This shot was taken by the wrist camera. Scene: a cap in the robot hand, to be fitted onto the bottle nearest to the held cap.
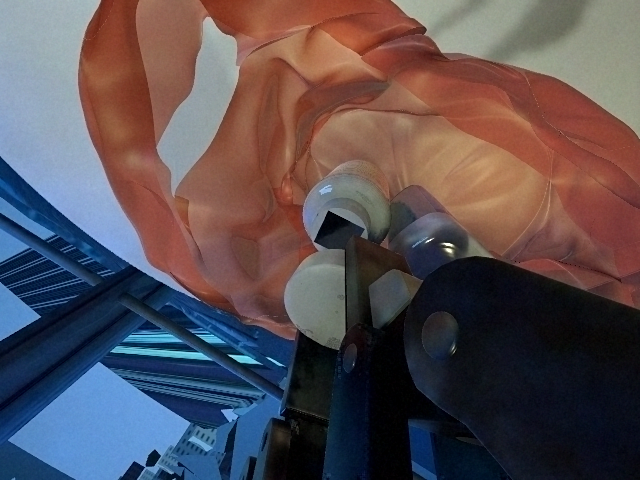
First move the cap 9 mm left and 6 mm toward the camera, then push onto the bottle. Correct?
Yes. It's already straight, so go ahead.
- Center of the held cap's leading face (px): [340, 292]
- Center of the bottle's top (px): [338, 235]
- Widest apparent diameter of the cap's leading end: 100 px
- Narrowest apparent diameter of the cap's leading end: 76 px
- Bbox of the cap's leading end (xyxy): [294, 249, 391, 329]
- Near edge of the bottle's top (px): [346, 209]
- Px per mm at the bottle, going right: 1.9
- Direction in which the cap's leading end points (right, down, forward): [0.28, -0.42, 0.86]
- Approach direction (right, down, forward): [0.26, -0.45, 0.85]
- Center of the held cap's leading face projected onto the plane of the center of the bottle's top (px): [351, 249]
